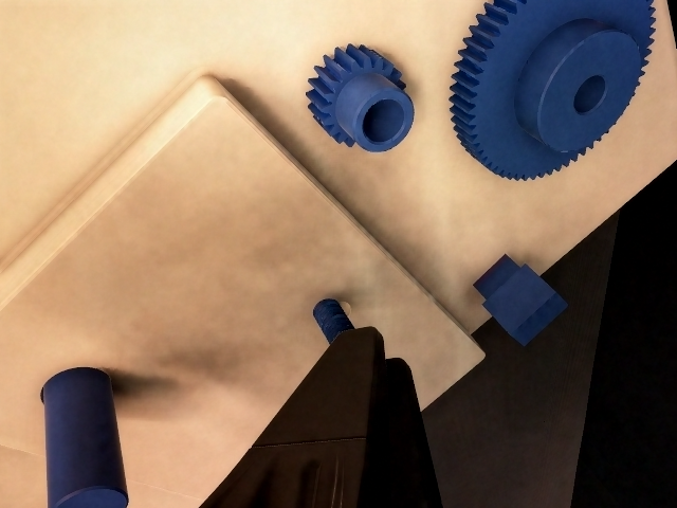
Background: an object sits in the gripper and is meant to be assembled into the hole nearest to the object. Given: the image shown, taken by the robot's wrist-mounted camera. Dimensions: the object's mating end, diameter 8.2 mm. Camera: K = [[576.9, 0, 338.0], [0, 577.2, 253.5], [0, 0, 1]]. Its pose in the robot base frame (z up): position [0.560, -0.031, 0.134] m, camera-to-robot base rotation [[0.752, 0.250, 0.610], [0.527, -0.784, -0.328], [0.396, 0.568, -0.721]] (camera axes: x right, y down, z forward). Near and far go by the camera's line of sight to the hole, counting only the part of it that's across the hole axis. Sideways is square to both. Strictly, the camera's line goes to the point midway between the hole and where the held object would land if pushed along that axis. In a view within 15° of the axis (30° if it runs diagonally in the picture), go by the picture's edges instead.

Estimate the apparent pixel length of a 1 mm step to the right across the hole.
3.4
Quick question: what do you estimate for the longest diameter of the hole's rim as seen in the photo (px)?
30
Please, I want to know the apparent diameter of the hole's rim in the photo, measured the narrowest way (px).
20
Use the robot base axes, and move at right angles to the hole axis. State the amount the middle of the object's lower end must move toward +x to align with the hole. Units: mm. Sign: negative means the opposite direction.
6
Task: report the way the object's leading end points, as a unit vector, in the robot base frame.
[0.09, -0.07, -0.99]
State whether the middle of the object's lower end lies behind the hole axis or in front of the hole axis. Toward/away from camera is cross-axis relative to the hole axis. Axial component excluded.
In front
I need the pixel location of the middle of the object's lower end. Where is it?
(325, 309)
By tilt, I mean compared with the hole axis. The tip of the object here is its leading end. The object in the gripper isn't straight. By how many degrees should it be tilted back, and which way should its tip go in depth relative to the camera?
7°, tip toward the camera
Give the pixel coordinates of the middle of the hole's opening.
(336, 313)
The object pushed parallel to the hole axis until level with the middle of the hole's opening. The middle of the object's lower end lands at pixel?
(323, 305)
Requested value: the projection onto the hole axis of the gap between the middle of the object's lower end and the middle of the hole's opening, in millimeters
2
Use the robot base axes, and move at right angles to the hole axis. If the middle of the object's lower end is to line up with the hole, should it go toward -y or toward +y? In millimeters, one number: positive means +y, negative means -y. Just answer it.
-2
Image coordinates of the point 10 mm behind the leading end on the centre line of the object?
(338, 330)
